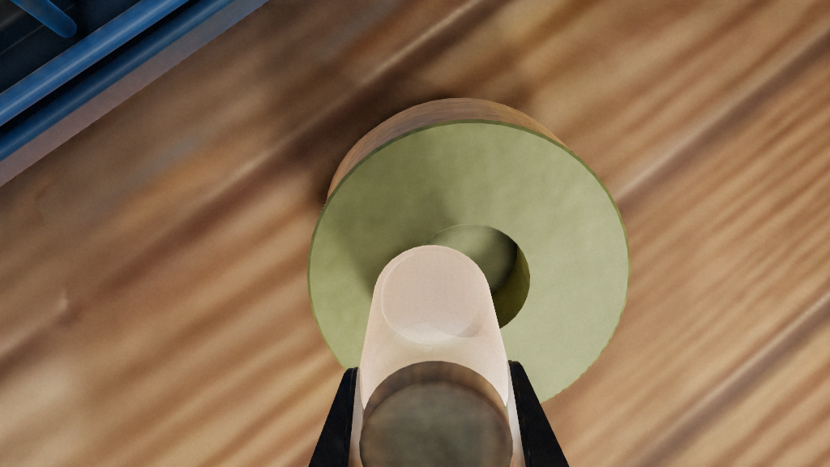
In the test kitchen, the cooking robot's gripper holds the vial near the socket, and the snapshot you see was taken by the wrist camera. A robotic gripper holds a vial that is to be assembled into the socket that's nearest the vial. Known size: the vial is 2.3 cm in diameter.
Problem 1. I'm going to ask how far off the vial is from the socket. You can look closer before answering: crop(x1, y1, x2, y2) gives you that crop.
crop(230, 97, 600, 467)
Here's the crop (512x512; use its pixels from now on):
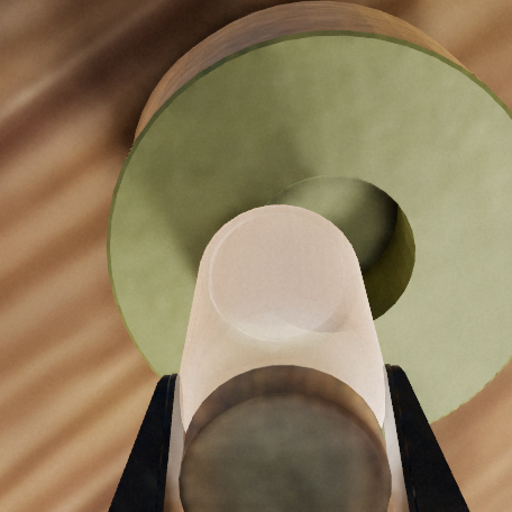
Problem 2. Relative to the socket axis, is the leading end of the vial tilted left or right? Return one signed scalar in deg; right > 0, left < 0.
1
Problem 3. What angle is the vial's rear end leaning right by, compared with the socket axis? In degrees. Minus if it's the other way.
-1
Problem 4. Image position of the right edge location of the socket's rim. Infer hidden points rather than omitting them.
(415, 245)
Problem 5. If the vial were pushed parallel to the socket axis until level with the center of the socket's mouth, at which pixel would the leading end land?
(278, 269)
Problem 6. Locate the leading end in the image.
(279, 277)
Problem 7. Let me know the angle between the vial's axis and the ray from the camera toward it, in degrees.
22°
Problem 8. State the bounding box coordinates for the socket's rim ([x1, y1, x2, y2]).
[245, 174, 415, 332]
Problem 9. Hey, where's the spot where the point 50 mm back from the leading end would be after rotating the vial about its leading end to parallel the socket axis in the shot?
(291, 489)
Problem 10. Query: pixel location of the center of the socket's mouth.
(330, 255)
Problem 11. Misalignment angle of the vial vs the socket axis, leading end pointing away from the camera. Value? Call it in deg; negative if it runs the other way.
1
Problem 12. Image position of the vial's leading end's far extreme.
(288, 348)
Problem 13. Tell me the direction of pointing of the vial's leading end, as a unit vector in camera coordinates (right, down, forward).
[0.01, -0.29, 0.96]
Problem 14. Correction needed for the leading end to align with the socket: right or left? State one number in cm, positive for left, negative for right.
-0.8
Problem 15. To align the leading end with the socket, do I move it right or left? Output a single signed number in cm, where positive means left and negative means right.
-0.8
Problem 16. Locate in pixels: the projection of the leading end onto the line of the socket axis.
(331, 263)
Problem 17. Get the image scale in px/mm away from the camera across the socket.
6.4
